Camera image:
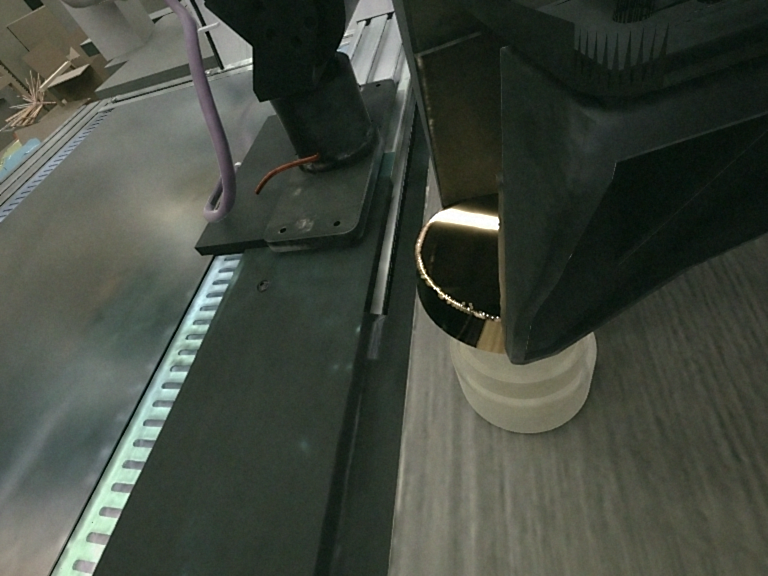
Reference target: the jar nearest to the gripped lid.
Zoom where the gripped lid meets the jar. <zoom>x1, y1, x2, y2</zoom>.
<zoom>360, 190, 680, 510</zoom>
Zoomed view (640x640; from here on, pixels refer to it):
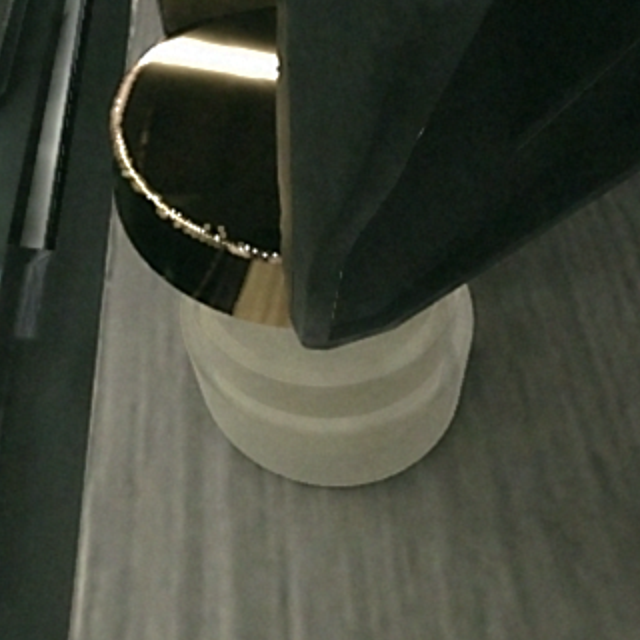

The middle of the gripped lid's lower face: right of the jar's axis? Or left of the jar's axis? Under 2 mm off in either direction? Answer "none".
Left

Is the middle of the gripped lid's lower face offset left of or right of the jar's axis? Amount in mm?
4 mm left

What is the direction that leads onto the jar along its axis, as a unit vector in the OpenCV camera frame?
[0.29, 0.60, 0.75]

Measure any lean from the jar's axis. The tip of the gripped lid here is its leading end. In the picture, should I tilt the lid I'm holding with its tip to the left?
No

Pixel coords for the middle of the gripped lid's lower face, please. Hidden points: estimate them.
(285, 184)

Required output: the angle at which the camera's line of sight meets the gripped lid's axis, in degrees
43

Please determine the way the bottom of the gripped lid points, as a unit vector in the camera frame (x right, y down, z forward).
[0.10, 0.67, 0.74]

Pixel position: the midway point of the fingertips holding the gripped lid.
(314, 156)

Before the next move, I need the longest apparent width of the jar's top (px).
277

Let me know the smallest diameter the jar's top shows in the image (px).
222

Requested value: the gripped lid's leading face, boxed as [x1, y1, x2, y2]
[114, 74, 470, 329]

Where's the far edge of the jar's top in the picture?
(304, 161)

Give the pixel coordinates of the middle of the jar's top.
(315, 263)

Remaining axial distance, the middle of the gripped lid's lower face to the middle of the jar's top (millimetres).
23 mm

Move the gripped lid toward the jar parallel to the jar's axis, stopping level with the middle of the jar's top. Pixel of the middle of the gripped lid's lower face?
(293, 262)

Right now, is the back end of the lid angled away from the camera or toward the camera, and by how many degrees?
Away from the camera, 4 degrees

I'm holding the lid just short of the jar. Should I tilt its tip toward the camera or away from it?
Away from the camera.

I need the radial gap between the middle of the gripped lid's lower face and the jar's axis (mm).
4
